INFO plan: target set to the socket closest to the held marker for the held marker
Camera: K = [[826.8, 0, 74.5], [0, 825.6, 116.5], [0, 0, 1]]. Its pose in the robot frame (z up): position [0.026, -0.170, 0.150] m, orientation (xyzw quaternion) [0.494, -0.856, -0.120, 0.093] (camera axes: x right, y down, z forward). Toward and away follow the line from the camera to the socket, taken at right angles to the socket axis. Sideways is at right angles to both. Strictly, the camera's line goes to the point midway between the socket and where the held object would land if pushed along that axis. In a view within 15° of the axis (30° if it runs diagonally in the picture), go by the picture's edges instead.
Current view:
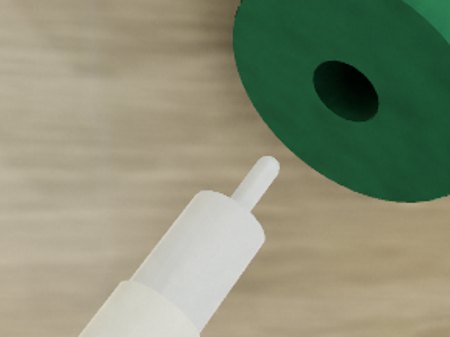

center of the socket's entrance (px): (345, 91)
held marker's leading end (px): (273, 159)
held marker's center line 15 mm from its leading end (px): (208, 247)
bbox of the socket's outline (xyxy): [313, 60, 378, 122]
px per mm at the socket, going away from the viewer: 4.8
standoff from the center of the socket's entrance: 18.9 mm
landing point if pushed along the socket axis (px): (358, 76)
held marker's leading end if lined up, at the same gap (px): (262, 173)
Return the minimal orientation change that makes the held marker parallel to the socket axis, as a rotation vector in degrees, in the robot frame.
[-3, 4, -6]
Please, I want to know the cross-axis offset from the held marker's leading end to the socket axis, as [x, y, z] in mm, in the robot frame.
[-2.3, 1.9, -2.8]
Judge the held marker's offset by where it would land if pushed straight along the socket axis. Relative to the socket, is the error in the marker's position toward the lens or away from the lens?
Toward the lens
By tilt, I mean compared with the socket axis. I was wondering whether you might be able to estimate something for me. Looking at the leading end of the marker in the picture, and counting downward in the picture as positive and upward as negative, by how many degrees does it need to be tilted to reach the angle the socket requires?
+7.5°
